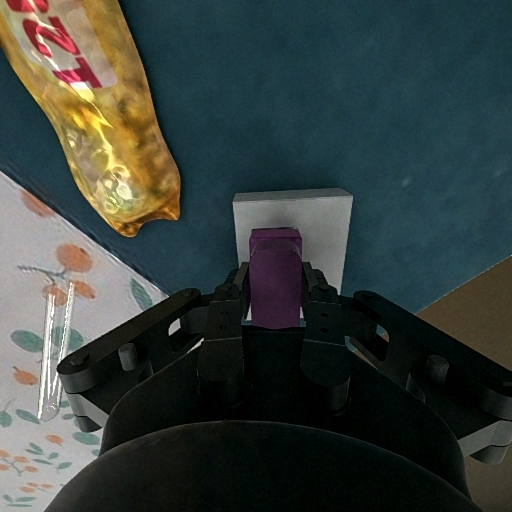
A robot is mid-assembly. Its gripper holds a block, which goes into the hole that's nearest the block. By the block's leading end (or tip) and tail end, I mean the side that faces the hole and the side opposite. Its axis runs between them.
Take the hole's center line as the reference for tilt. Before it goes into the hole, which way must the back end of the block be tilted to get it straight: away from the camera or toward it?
The back end must be tilted 8° away from the camera.
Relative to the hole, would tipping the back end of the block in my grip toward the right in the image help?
Yes
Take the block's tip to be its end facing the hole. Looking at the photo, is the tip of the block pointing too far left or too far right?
It's pointing too far right.
